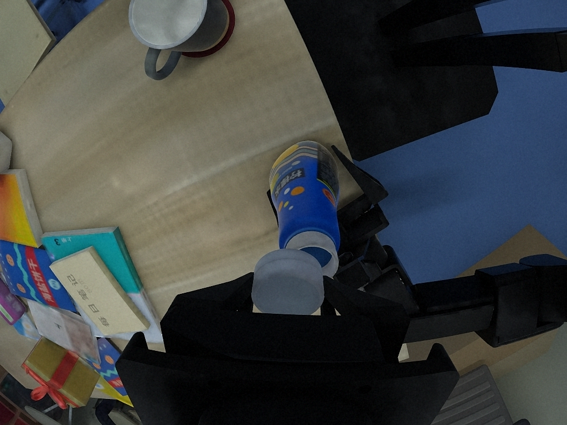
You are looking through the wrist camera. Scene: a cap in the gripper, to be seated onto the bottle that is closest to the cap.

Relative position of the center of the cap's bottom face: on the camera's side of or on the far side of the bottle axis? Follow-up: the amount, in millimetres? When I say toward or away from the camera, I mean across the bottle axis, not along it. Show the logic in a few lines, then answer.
Leading end at x=288, y=274, bottle at x=311, y=266
Gap along the axis ≈ 11.3 mm
Pushed straight on, it lands at x=288, y=263
Its miss has a component of 3.6 px towards the camera
Scale that way ≈ 1.26 px/mm
Offset = 3.6 / 1.26 = 2.9 mm
Answer: 2.9 mm to the camera's side
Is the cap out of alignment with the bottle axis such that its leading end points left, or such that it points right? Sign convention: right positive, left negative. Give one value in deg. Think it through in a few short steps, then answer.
Leading end at x=288, y=274
20 mm back along its center line: x=287, y=299
If it were straight, that would be at x=287, y=297
The difference has a component of 0.1 px right
At about 1.83 px/mm, that's 0.1 / 1.83 = 0.1 mm
Its tail end leans asin(0.1 / 20) = 0° that way
Answer: 0
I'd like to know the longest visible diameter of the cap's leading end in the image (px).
68
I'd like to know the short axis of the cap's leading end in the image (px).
49
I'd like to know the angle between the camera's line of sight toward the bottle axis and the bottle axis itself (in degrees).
37
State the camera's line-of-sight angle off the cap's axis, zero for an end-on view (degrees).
43
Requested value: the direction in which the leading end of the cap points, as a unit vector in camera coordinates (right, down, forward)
[0.03, -0.51, 0.86]
